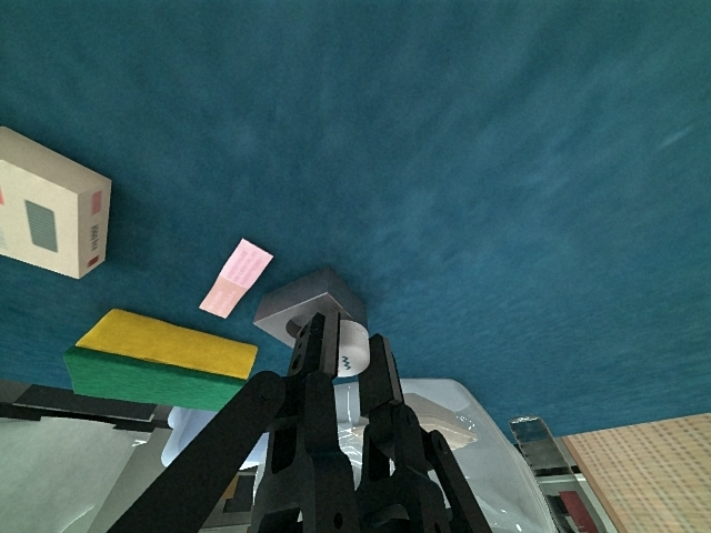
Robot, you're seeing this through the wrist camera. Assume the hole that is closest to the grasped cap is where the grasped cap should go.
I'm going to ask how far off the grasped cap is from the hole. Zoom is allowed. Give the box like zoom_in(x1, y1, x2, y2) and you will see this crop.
zoom_in(230, 240, 430, 440)
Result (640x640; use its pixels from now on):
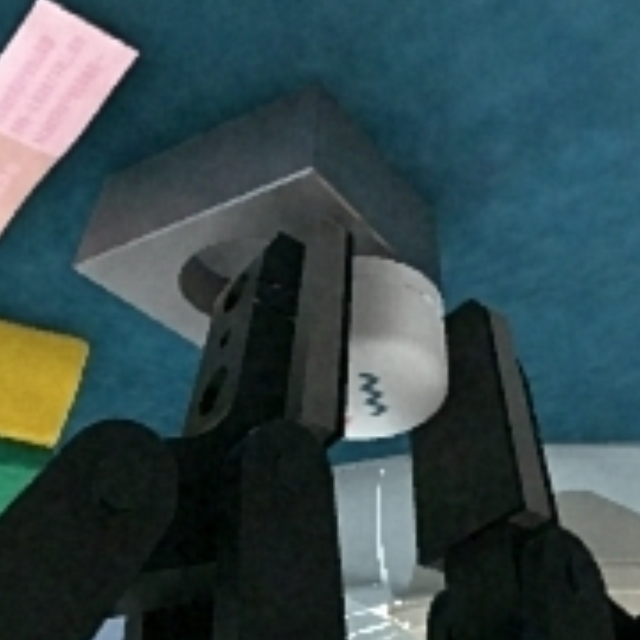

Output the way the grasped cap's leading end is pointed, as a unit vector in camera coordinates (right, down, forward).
[-0.01, -0.56, 0.83]

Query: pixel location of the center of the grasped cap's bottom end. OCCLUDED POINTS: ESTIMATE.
(361, 311)

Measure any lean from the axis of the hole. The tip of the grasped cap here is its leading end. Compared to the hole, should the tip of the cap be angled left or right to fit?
Left.

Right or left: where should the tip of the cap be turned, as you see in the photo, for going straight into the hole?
left

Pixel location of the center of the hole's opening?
(264, 287)

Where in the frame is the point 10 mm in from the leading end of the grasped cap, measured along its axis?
(359, 360)

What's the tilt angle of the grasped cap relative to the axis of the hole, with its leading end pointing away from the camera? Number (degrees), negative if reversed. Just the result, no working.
7

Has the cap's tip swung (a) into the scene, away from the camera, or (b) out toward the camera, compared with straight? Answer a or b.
a

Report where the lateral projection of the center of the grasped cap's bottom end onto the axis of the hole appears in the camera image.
(261, 314)

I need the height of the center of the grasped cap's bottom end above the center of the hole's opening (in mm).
5.6

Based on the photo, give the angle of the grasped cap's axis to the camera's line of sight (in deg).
53

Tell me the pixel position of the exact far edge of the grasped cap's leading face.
(354, 360)
